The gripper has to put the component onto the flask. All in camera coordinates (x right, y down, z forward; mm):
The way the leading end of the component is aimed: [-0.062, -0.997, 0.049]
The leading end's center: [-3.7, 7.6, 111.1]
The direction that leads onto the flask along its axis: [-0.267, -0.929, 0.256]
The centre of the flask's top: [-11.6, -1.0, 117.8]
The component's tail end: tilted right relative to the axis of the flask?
no

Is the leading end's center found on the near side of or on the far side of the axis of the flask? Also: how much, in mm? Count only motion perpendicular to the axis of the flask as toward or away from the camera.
4 mm to the near side

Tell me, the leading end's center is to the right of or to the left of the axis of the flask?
right

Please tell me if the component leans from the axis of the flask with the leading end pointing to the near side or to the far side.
near side
